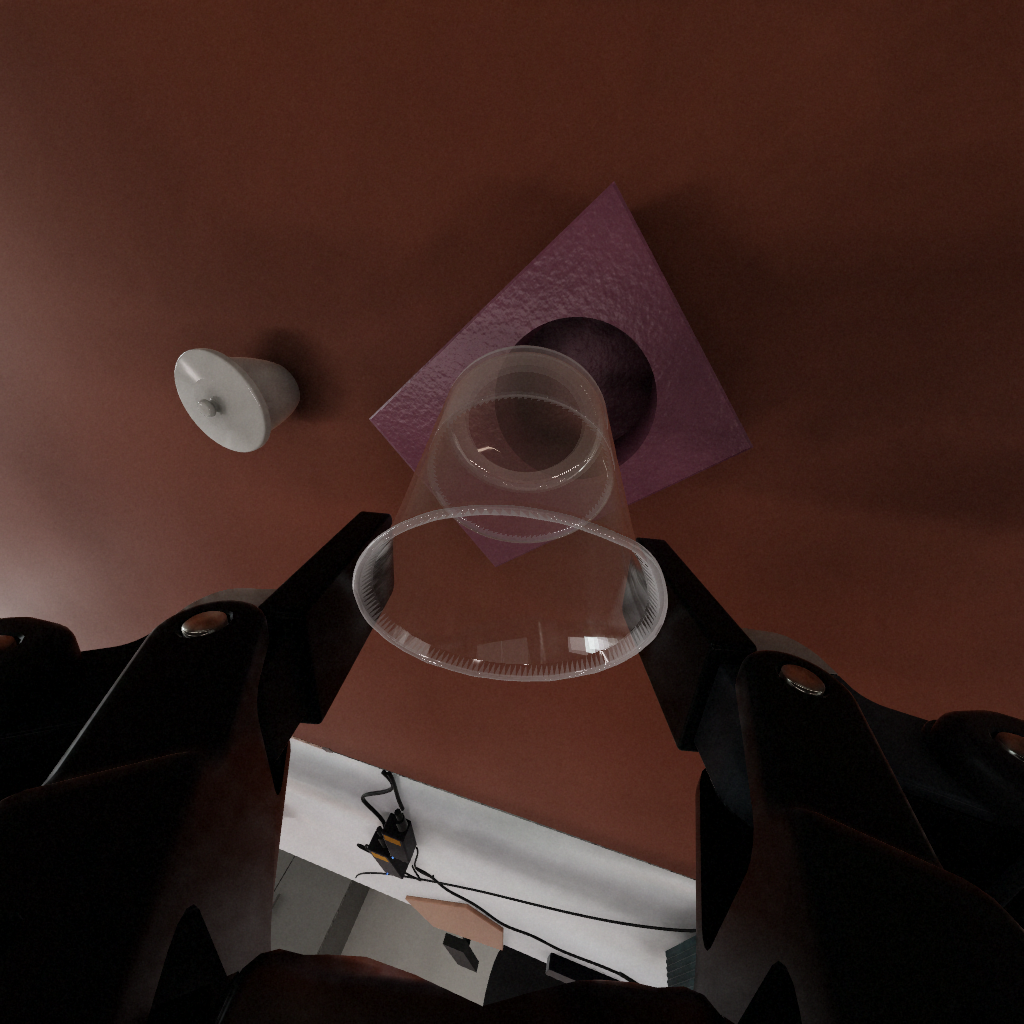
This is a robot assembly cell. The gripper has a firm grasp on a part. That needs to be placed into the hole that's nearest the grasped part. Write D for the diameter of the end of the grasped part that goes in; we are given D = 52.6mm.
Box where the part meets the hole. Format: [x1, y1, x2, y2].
[180, 190, 750, 760]
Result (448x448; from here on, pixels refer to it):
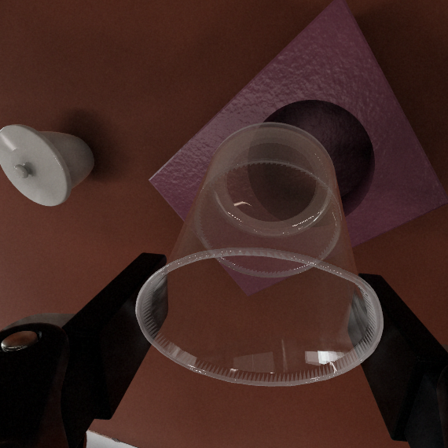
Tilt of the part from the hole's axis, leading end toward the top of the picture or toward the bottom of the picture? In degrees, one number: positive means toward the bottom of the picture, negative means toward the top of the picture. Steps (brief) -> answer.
Leading end at (271, 184)
50 mm back along its center line: (262, 271)
If it were straight, that would be at (228, 240)
The difference has a component of 30.6 px toward the bottom of the picture
At about 2.92 px/mm, that's 30.6 / 2.92 = 10.5 mm
Its back end leans asin(10.5 / 50) = 12° that way, so its leading end points toward the top of the picture
So: -12
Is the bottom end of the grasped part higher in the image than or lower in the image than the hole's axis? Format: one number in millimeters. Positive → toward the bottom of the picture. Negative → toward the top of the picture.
+4.5
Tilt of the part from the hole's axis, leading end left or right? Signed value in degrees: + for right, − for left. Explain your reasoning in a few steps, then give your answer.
Leading end at (271, 184)
50 mm back along its center line: (262, 271)
If it were straight, that would be at (228, 240)
The difference has a component of 31.4 px right
At about 3.33 px/mm, that's 31.4 / 3.33 = 9.4 mm
Its back end leans asin(9.4 / 50) = 11° that way, so its leading end points left
So: -11
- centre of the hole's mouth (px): (307, 170)
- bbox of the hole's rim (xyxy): [247, 100, 374, 227]
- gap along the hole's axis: 8.0 mm
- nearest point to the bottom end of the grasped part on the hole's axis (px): (304, 176)
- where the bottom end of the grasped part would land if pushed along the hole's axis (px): (275, 178)
